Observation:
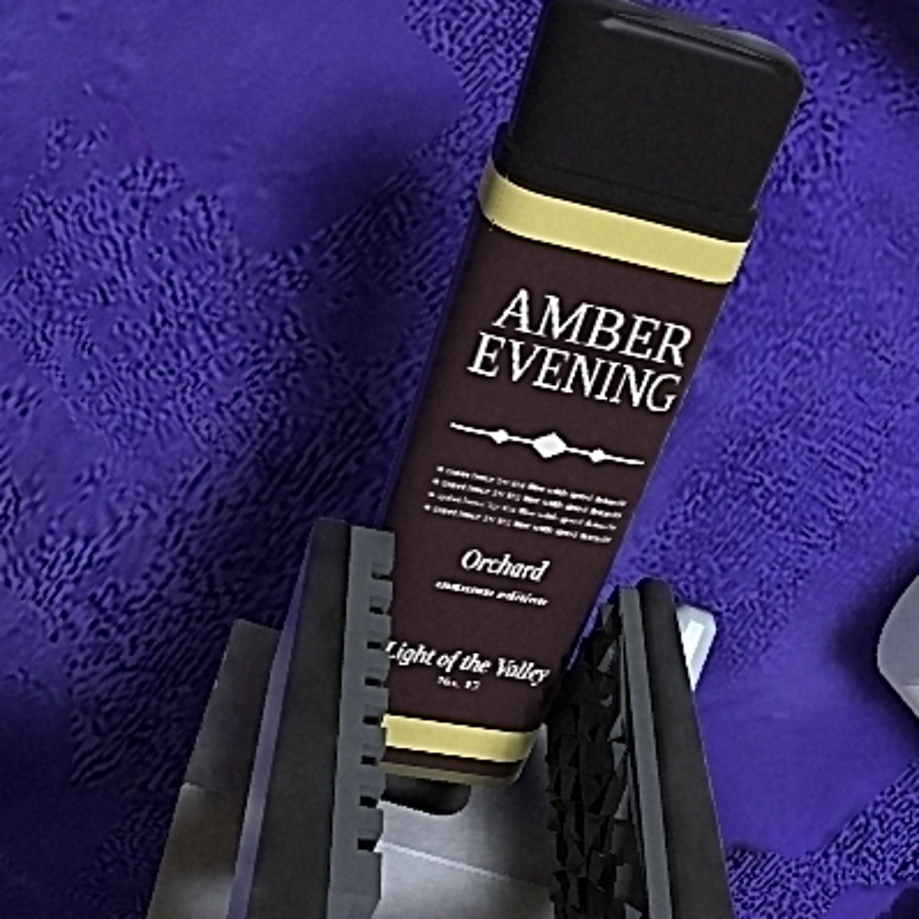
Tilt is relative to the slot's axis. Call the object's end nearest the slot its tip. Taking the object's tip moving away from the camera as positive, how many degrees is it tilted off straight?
-6.0°

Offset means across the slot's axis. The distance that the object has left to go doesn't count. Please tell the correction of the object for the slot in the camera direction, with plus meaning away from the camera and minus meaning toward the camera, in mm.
-2 mm

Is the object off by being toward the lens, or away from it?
Away from the lens, 2 mm.

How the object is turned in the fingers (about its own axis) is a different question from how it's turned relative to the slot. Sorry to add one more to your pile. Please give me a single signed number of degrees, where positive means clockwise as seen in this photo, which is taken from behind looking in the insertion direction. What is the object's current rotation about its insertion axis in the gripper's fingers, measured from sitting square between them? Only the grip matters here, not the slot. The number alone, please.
-2.3

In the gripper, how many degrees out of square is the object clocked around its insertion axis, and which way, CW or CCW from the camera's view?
2.3° CCW

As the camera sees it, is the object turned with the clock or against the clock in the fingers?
against

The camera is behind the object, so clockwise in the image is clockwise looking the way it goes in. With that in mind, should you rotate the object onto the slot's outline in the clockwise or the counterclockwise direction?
Rotate it in the clockwise direction.

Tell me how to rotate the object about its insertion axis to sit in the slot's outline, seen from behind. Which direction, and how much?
Clockwise, 10.0 degrees

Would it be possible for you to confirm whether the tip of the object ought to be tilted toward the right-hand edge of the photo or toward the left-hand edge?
It ought to be tilted toward the left-hand edge.

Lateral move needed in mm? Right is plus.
-5 mm
